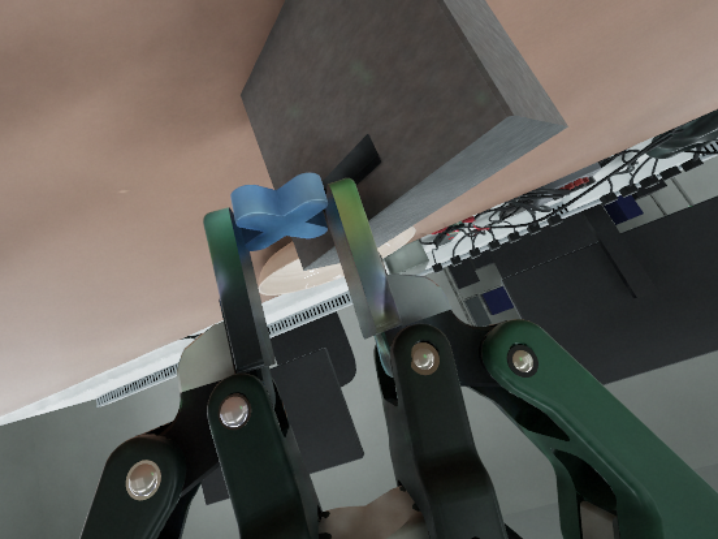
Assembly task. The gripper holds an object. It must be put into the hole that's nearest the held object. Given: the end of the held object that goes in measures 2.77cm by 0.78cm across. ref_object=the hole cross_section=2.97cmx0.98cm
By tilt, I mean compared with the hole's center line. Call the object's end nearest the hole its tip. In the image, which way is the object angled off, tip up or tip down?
Tip down
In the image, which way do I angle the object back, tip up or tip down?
Tip up
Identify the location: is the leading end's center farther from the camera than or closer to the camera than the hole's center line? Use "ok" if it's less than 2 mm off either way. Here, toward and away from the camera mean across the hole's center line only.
ok
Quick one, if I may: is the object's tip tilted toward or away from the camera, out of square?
Away
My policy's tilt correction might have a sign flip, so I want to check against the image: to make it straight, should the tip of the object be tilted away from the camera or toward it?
The tip should be tilted toward the camera.
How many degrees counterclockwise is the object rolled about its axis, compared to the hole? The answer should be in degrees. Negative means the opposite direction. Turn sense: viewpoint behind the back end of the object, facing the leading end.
-1
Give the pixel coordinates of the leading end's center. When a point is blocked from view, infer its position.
[320, 222]
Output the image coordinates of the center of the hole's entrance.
[344, 177]
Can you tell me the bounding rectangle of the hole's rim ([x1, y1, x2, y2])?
[314, 132, 382, 214]
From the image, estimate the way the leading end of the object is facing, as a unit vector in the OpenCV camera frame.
[0.68, 0.09, 0.73]
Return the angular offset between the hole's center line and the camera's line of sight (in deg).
48°
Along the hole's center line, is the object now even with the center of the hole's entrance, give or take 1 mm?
No
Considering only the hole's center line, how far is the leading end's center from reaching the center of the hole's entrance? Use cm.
0.95 cm
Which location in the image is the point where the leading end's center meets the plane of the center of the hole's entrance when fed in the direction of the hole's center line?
[344, 219]
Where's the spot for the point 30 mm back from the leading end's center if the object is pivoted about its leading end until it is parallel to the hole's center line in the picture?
[225, 233]
